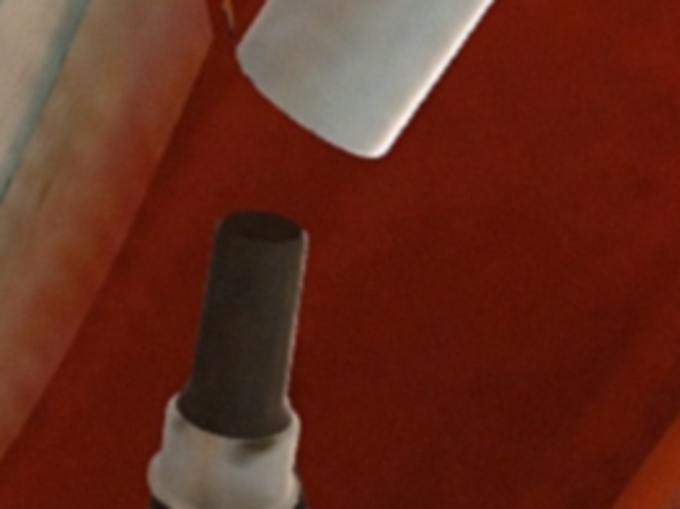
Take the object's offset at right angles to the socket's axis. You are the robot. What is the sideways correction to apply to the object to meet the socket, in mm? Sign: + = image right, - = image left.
-2 mm

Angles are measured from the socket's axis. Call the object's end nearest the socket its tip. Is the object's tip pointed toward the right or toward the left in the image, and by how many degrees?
Toward the left, 23°

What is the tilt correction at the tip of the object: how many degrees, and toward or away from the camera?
5° away from the camera

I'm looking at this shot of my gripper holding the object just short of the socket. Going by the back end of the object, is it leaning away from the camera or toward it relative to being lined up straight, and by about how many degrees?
Away from the camera, 5°
